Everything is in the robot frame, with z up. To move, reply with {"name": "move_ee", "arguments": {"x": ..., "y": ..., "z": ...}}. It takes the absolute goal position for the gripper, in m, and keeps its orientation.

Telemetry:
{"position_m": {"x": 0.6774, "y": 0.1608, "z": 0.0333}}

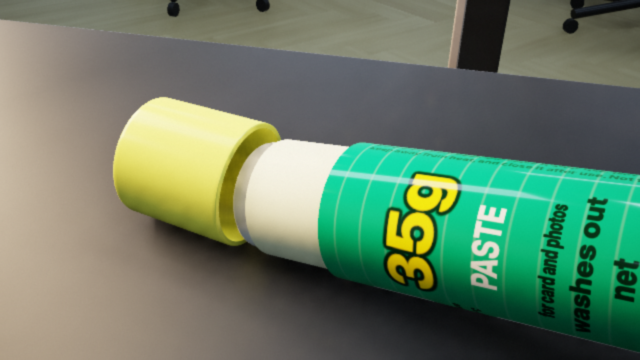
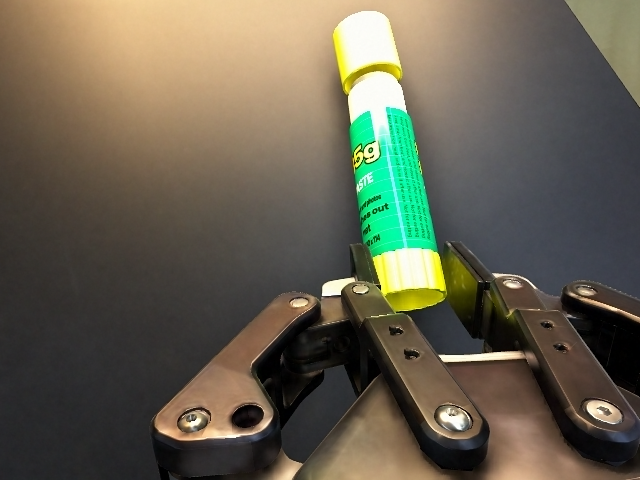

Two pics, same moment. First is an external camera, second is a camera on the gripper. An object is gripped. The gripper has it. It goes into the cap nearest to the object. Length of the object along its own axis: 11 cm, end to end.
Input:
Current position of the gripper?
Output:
{"x": 0.6774, "y": 0.1608, "z": 0.0333}
